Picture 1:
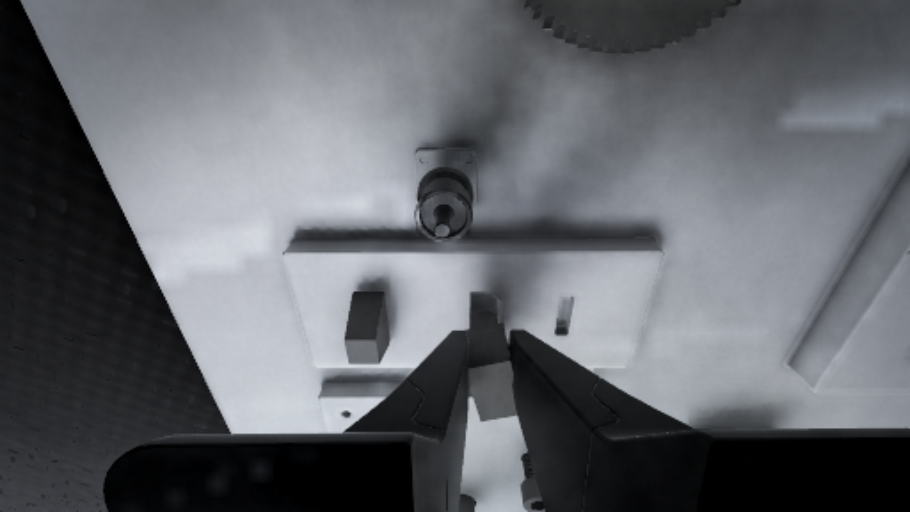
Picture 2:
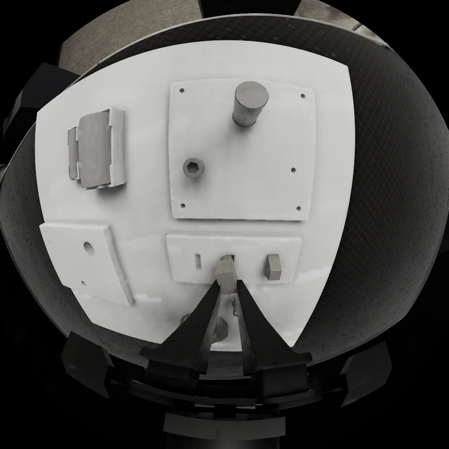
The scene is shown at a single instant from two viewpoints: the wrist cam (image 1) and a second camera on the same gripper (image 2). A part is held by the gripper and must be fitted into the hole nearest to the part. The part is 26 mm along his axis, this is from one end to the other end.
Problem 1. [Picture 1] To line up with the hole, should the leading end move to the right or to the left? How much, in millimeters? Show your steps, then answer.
Leading end at (487, 330), hole at (485, 314)
Gap along the axis ≈ 3.9 mm
Pushed straight in, it lands at (486, 323)
Its miss has a component of 0.2 px to the right
Scale that way ≈ 2.97 px/mm
Offset = 0.2 / 2.97 = 0.1 mm
Final answer: left, 0.1 mm
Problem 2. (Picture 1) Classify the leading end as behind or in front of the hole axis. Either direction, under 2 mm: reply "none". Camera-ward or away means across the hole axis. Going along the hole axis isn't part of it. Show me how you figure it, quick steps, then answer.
Picture 1: leading end at (487, 330), hole at (485, 314)
Picture 2: leading end at (228, 263), hole at (228, 264)
Let g be the gap along the axis, d the offset away from picture 1's camera, and s the offset to the right in picture 1
s ≈ 0.1 mm
In picture 1 it looks 5.3 mm out along the axis: 0.63 g + 0.77 d = 5.3
In picture 2 it looks -0.8 mm out along the axis: 0.57 g - 0.82 d + 0.08 s = -0.8
Solving: g = 3.9 mm, d = 3.7 mm
Final answer: behind
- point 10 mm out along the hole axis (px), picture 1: (487, 335)
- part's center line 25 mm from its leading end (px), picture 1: (494, 390)
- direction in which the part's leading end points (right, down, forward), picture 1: [-0.01, -0.48, 0.88]
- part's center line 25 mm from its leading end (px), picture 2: (226, 283)
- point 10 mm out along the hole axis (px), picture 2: (228, 271)
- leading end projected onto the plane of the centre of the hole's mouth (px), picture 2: (228, 260)
